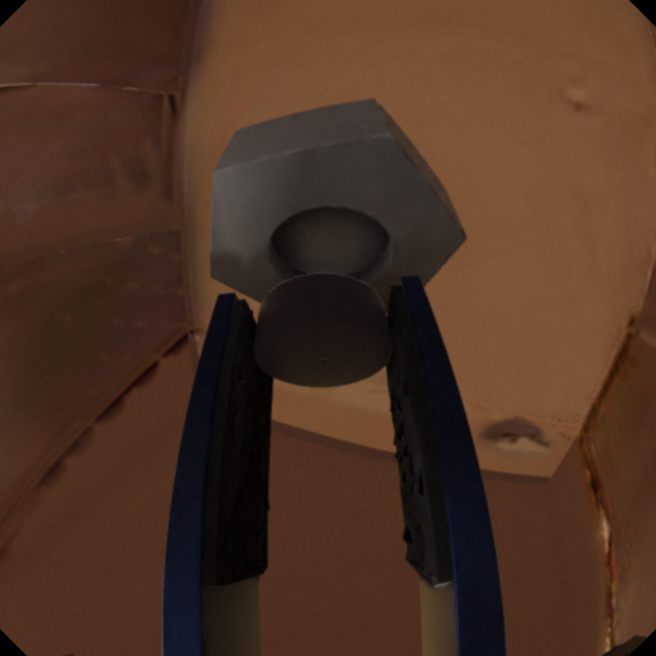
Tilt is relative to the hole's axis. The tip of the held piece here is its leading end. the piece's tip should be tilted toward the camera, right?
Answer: yes

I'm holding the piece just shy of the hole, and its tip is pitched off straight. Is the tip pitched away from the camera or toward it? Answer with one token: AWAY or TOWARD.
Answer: AWAY

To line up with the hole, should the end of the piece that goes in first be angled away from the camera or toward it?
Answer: toward

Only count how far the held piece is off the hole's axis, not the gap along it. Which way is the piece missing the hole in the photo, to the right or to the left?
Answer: It's missing it to the left.

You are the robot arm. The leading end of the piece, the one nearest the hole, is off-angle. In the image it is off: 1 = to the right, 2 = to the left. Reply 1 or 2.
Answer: 2

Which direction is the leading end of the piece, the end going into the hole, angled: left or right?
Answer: left

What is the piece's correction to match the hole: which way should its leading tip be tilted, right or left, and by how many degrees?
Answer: Right, 2 degrees
